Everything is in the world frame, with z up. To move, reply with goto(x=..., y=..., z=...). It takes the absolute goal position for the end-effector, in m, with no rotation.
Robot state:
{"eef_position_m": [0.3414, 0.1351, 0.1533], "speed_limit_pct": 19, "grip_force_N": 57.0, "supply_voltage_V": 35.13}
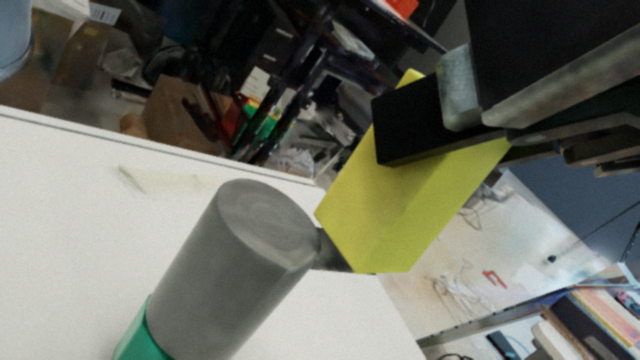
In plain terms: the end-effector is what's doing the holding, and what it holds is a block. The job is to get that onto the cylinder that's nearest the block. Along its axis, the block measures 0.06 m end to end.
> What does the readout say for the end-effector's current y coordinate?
0.1351 m
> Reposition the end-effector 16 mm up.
goto(x=0.3414, y=0.1351, z=0.1693)
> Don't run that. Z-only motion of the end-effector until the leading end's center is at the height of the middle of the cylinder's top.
goto(x=0.3414, y=0.1351, z=0.1419)
